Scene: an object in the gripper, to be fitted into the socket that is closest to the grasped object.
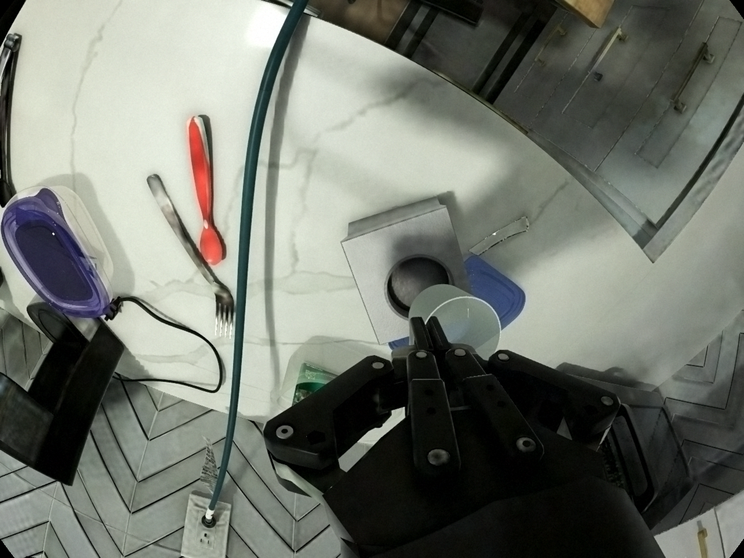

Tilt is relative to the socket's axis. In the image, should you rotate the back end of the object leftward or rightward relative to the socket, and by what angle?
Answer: Leftward, 9°
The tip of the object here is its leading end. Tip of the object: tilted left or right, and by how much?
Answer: Left by 9°
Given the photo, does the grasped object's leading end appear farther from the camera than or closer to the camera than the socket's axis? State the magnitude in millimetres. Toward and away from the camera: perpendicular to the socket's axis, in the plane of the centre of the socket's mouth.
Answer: 18 mm farther
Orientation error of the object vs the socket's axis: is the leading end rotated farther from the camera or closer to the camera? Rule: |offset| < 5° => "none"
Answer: none
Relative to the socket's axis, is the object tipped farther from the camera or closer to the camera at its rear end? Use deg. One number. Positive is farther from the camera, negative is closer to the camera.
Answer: -3
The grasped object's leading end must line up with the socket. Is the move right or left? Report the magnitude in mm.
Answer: 8 mm left
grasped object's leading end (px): [440, 316]
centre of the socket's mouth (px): [419, 289]
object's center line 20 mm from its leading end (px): [448, 324]
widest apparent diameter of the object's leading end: 65 px
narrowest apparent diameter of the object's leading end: 59 px
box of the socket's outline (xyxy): [386, 257, 451, 319]
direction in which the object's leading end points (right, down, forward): [-0.05, -0.15, 0.99]
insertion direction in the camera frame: [0.08, -0.25, 0.96]
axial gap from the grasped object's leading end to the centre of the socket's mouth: 14 mm
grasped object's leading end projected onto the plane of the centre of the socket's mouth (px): [437, 308]
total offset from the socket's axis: 20 mm
